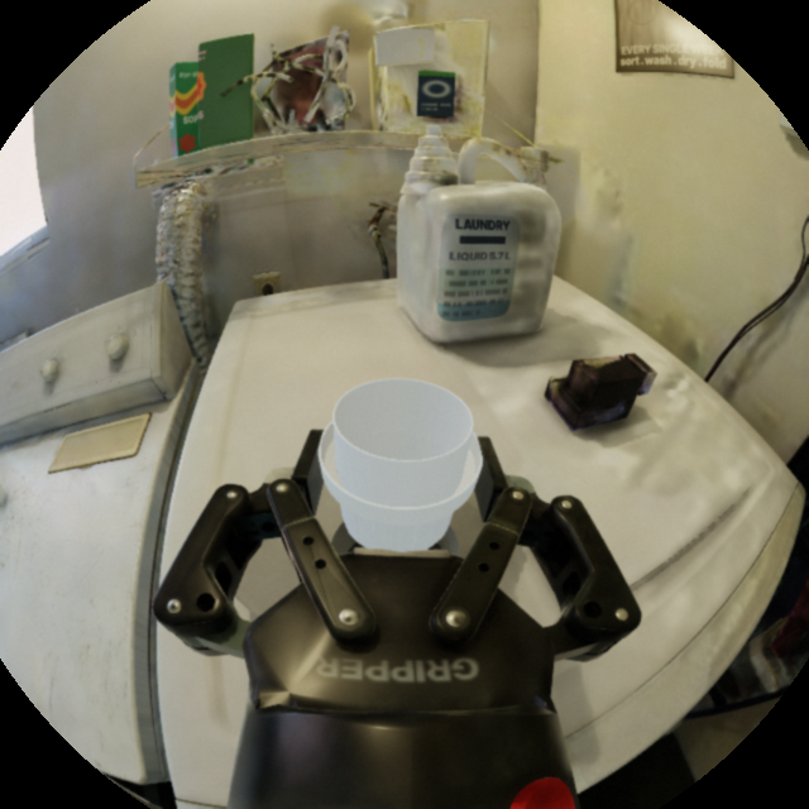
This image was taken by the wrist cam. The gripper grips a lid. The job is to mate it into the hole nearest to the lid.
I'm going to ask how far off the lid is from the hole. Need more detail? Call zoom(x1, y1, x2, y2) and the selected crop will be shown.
zoom(210, 300, 570, 660)
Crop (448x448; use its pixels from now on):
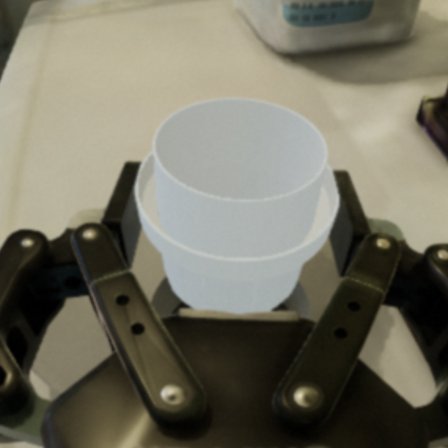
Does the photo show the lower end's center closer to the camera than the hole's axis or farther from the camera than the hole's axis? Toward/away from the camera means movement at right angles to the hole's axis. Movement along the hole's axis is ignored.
Farther
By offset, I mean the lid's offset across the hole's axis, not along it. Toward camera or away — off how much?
22.8 mm away from the camera.
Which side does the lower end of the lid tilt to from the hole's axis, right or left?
Left
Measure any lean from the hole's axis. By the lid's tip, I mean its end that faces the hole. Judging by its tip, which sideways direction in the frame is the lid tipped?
Left
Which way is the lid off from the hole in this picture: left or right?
right
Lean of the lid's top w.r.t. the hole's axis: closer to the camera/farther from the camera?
Farther
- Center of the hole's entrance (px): [229, 315]
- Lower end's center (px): [231, 263]
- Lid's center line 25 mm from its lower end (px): [234, 224]
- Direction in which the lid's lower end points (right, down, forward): [-0.06, 0.83, 0.55]
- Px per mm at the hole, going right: 2.4
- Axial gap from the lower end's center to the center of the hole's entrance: 4.8 mm
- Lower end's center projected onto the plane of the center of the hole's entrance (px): [232, 268]
